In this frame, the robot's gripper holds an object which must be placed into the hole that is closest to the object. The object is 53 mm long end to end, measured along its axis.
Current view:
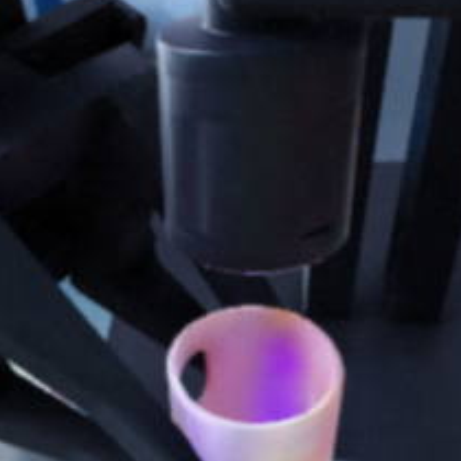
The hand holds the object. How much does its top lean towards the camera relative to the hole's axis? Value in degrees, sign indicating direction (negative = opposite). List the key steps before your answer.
Bottom at (254, 232)
30 mm back along its center line: (258, 33)
If it were straight, that would be at (258, 46)
The difference has a component of 16.0 px away from the camera
At about 3.15 px/mm, that's 16.0 / 3.15 = 5.1 mm
Its top leans asin(5.1 / 30) = 10° that way, so its bottom points towards the camera
=> -10

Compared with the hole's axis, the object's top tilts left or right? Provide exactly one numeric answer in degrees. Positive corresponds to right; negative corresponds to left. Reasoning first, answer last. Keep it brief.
Bottom at (254, 232)
30 mm back along its center line: (258, 33)
If it were straight, that would be at (258, 46)
The difference has a component of 0.9 px left
At about 7.85 px/mm, that's 0.9 / 7.85 = 0.1 mm
Its top leans asin(0.1 / 30) = 0° that way
=> 0
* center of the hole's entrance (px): (252, 362)
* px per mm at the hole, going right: 5.7
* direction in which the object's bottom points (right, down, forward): [0.12, 0.84, 0.52]
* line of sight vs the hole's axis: 43°
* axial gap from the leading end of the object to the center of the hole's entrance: 28.8 mm
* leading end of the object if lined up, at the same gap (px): (255, 234)
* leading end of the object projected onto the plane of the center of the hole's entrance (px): (251, 359)
